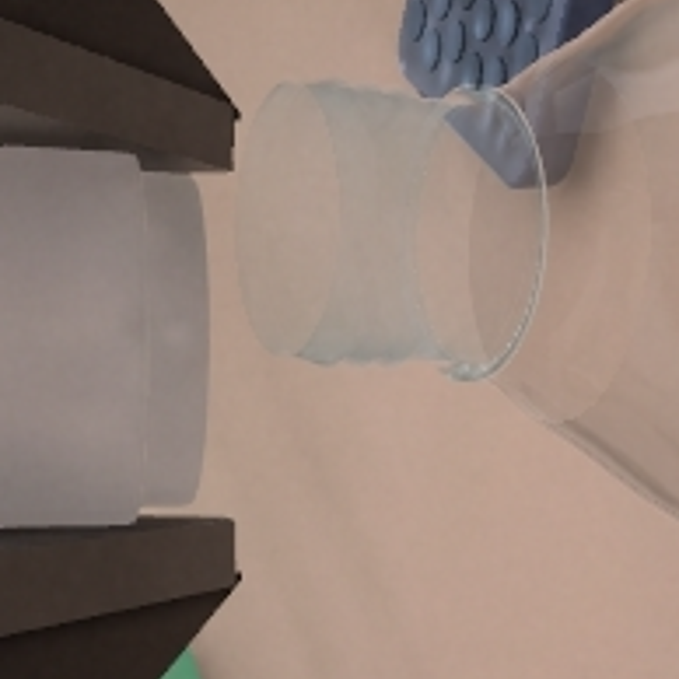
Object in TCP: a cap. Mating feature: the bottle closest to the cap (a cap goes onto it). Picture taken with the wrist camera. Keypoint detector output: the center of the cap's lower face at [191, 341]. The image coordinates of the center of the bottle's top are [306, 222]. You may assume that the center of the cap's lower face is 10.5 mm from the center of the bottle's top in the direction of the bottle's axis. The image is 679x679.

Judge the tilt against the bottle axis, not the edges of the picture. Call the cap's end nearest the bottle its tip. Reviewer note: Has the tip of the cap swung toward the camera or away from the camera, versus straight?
The tip has swung 13° toward the camera.
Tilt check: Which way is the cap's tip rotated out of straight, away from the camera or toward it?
The tip is rotated 13° toward the camera.
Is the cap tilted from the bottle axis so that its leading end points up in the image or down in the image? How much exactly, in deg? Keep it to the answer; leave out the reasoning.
0°
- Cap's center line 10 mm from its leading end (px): [64, 337]
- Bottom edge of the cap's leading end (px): [189, 505]
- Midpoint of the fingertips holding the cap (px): [92, 345]
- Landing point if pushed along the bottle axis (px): [308, 344]
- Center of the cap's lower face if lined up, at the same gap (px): [189, 214]
